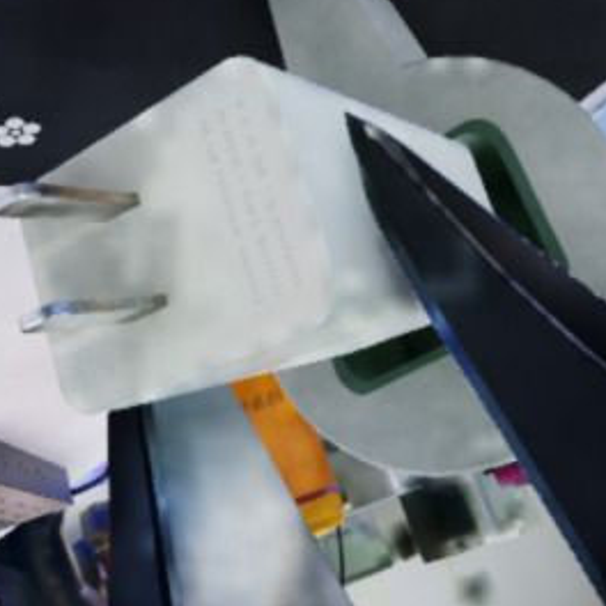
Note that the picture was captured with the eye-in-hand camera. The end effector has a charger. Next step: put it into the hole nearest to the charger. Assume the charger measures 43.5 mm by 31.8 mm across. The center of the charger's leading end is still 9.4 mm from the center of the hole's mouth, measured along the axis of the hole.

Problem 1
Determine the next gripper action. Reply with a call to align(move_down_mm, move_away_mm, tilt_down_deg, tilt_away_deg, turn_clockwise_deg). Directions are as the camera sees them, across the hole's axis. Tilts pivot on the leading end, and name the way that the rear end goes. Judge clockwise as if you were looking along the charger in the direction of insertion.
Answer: align(-0.1, -0.4, -7, 4, -7)
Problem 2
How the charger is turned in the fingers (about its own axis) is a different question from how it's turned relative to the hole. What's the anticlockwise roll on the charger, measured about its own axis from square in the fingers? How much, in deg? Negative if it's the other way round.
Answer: -10
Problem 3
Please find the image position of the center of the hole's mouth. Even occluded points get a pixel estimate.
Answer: [417, 257]
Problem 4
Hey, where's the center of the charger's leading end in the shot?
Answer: [395, 250]
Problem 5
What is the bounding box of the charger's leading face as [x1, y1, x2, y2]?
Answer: [285, 130, 526, 360]
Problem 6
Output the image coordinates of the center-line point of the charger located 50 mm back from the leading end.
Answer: [240, 247]
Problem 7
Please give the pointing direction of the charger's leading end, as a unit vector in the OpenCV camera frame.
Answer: [0.47, 0.02, 0.88]
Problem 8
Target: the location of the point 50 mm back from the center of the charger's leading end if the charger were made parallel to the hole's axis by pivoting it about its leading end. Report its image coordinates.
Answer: [233, 197]
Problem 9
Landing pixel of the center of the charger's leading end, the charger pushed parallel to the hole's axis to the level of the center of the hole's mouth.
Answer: [415, 257]
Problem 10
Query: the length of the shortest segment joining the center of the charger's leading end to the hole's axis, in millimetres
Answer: 0 mm
